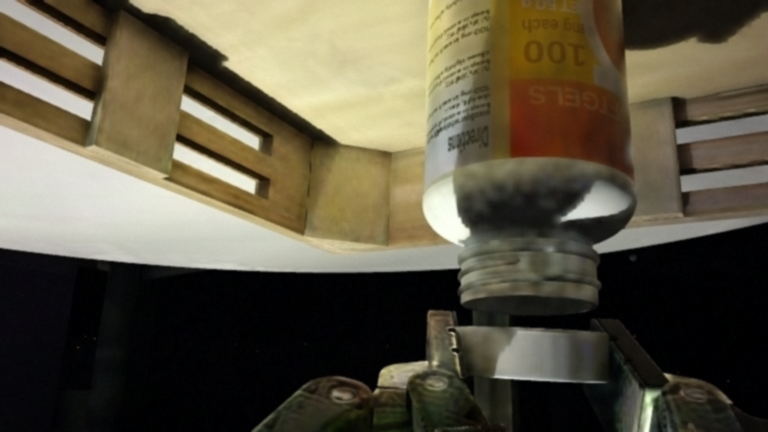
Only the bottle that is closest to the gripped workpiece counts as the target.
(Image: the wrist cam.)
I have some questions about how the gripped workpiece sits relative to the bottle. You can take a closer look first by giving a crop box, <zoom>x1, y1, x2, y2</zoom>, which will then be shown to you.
<zoom>420, 142, 710, 432</zoom>
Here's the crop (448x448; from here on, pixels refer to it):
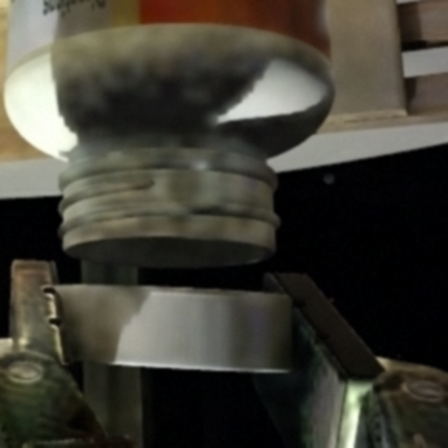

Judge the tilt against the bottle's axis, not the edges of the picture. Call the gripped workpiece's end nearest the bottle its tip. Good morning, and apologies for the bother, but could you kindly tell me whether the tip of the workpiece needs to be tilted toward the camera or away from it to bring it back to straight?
Away

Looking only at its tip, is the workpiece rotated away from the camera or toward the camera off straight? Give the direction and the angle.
Toward the camera, 4°

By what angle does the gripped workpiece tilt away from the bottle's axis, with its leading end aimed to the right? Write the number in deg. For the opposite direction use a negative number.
1

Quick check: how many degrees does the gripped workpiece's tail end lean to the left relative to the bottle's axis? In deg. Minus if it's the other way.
1
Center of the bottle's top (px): [167, 253]
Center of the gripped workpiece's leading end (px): [164, 292]
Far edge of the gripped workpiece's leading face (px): [165, 296]
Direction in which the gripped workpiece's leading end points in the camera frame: [0.05, -0.98, 0.21]
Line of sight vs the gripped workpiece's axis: 88 deg

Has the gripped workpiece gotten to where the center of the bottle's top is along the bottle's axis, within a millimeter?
No
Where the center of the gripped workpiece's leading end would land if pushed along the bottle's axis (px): [163, 253]
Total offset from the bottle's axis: 0.5 mm
